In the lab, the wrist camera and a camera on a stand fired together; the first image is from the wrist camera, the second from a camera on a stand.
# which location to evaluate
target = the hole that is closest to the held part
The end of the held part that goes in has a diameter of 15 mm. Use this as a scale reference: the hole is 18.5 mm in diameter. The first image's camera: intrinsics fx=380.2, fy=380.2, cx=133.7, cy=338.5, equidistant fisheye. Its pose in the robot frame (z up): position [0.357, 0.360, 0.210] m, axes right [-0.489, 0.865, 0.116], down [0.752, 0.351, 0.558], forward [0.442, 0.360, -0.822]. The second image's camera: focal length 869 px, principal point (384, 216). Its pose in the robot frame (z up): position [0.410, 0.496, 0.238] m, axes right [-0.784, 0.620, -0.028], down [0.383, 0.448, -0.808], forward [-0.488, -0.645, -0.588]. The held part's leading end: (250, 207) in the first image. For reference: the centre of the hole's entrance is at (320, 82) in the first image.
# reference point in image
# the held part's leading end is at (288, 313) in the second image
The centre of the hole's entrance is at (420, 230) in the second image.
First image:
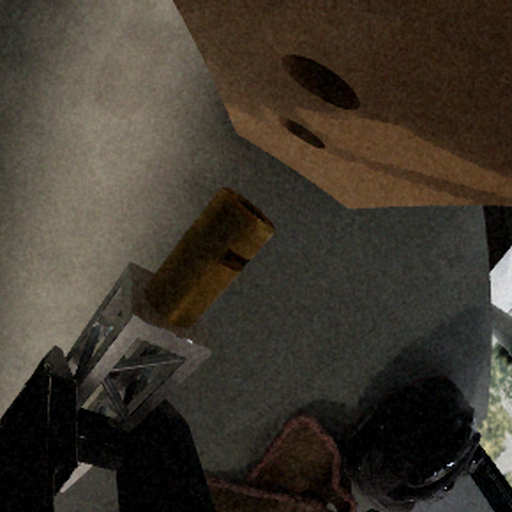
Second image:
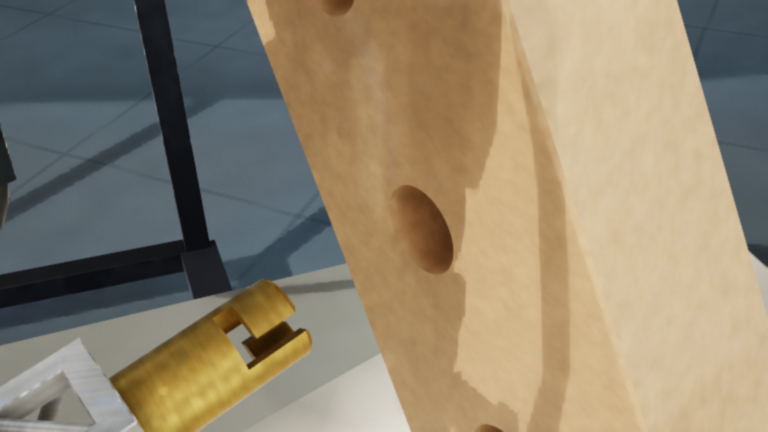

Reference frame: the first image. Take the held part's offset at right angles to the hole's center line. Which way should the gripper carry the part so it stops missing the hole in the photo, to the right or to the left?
It should carry it to the left.
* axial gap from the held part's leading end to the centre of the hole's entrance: 0.032 m
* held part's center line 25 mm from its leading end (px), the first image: (182, 289)
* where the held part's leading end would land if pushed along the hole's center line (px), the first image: (325, 89)
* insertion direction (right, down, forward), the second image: [0.78, -0.39, 0.50]
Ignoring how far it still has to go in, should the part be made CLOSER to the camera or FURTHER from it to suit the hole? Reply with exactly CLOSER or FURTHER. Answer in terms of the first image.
CLOSER
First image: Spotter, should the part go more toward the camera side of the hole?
Yes
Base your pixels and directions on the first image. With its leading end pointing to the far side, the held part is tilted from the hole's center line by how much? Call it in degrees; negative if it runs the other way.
-8
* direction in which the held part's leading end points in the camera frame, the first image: [0.52, -0.64, -0.57]
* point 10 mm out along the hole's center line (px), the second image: (379, 251)
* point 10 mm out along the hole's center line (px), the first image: (297, 118)
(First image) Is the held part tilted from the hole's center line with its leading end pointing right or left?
right
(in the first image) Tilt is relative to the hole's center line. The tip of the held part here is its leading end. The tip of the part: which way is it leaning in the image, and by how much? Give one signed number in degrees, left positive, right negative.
-6°
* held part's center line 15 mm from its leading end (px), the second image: (213, 364)
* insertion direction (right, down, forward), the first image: [0.48, -0.76, -0.45]
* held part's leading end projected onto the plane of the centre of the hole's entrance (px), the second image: (428, 239)
